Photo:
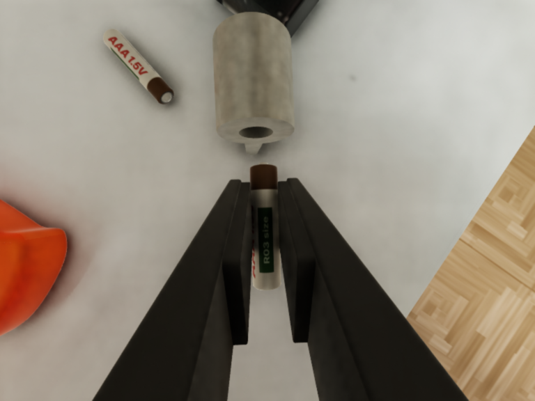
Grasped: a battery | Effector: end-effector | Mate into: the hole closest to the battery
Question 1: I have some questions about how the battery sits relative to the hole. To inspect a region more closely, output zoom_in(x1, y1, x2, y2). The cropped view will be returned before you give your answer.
zoom_in(210, 60, 400, 250)
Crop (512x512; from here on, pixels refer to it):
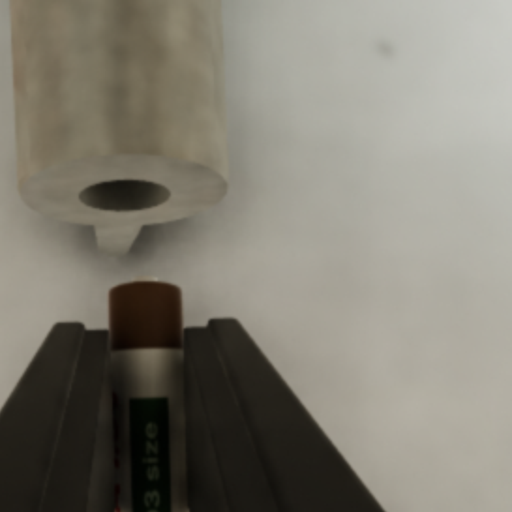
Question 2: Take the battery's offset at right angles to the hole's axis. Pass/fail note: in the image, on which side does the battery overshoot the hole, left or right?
Right
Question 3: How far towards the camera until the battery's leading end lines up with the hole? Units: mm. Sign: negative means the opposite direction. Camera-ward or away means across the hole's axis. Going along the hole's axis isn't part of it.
-4.6
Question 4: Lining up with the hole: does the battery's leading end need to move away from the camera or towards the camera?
away
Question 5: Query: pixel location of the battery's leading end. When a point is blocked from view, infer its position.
(144,278)
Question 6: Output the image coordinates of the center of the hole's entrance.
(124,196)
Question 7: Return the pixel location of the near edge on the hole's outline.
(123,179)
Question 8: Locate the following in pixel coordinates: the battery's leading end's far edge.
(144,285)
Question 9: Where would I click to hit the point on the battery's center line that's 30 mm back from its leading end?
(151,500)
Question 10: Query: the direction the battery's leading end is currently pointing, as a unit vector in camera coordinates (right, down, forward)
[-0.03, -1.00, 0.03]
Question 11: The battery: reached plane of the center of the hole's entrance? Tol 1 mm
no
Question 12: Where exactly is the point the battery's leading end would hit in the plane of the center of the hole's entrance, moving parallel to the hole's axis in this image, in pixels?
(140,184)
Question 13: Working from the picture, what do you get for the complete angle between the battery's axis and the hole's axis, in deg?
1°
